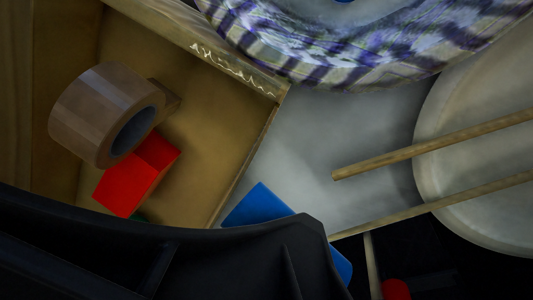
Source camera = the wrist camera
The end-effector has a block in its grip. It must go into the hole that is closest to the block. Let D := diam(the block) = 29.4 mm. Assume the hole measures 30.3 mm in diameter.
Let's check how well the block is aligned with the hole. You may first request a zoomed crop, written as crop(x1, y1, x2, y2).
crop(20, 40, 280, 300)
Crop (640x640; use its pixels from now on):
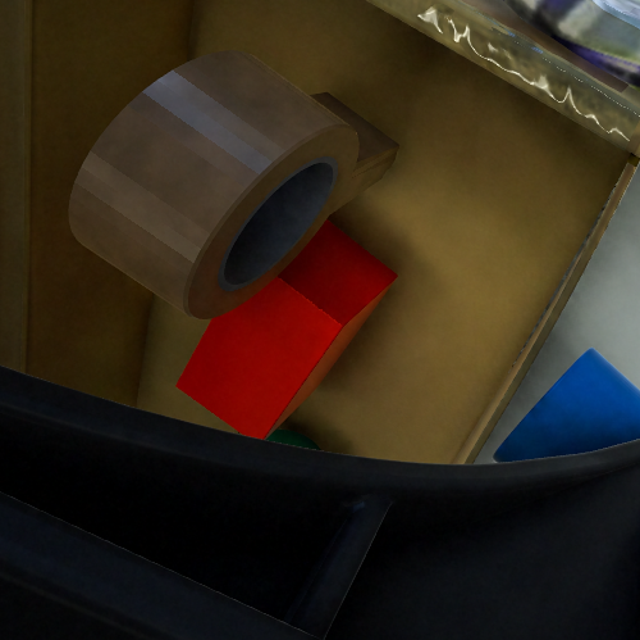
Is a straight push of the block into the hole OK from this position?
Not yet. Tilt the block's back end 8° up in the image and 10° away from the camera, pivoting on its leading end. Move the block 0.001 m down in the image and 0.006 m away from the camera. Then guide it straight in.
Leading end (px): (542, 400)
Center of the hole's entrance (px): (282, 223)
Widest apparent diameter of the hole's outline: 156 px
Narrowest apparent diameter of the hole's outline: 49 px
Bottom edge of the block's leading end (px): (491, 456)
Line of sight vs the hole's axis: 73°
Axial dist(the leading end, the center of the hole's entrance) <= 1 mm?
No
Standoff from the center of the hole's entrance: 0.063 m
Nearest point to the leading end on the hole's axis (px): (536, 402)
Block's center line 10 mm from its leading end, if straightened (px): (582, 428)
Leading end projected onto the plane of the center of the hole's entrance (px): (276, 213)
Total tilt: 12°
